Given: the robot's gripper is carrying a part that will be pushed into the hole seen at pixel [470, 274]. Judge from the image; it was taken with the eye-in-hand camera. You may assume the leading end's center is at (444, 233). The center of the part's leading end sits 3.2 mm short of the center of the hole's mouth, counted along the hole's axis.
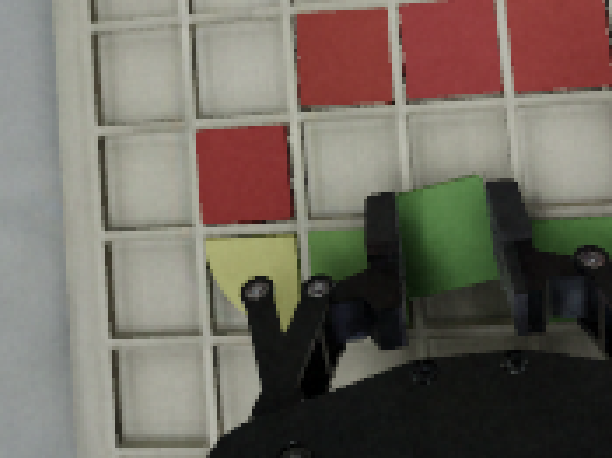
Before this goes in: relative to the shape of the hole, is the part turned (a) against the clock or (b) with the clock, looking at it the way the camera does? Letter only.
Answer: a
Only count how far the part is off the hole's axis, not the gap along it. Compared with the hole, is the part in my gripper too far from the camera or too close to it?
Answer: It's too close to the camera.
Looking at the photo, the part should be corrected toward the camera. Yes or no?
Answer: No
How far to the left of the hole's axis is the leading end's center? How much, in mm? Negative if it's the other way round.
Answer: 6.2
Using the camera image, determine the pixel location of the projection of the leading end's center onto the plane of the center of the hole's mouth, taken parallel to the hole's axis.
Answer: (444, 229)
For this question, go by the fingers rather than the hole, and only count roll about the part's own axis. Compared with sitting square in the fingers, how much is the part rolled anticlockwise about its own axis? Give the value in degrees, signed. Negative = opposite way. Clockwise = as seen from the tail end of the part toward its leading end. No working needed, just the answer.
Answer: 8
